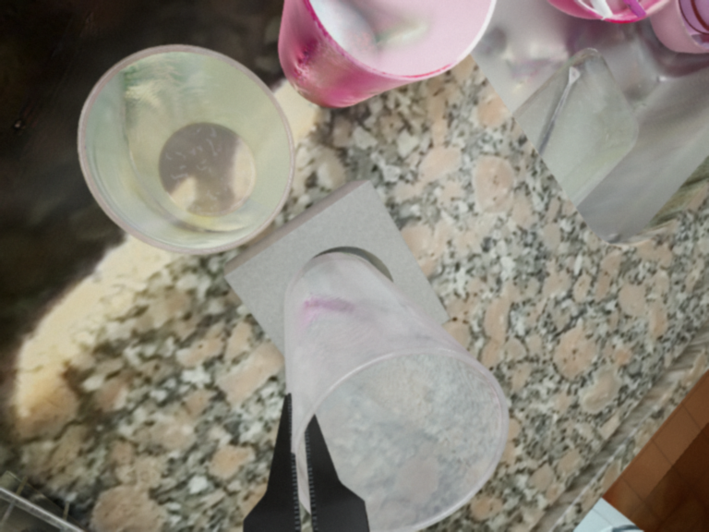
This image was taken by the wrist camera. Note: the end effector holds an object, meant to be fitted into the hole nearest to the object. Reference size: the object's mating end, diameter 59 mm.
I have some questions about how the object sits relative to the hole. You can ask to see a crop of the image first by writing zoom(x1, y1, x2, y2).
zoom(130, 192, 470, 532)
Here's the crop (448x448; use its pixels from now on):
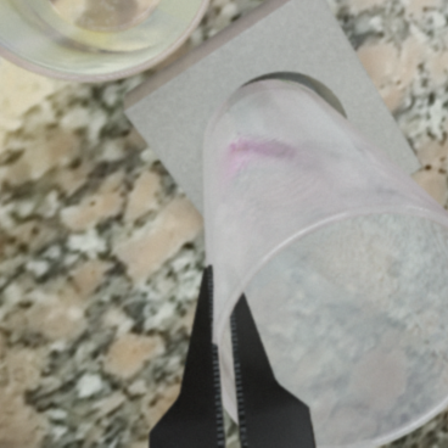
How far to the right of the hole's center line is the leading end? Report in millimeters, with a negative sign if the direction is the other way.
-6.6
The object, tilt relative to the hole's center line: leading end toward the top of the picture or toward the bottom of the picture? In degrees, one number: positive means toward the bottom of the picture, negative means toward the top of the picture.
-9
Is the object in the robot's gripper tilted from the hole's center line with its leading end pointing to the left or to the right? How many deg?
Right, 3 deg
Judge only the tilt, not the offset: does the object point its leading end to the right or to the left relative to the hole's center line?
Right
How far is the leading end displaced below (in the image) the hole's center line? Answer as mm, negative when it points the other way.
-2.5
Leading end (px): (270, 141)
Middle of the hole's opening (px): (282, 143)
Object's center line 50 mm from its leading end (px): (298, 201)
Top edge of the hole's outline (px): (282, 71)
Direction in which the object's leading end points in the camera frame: [-0.23, -0.31, 0.92]
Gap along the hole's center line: 5.3 mm
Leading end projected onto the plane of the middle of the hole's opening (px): (267, 138)
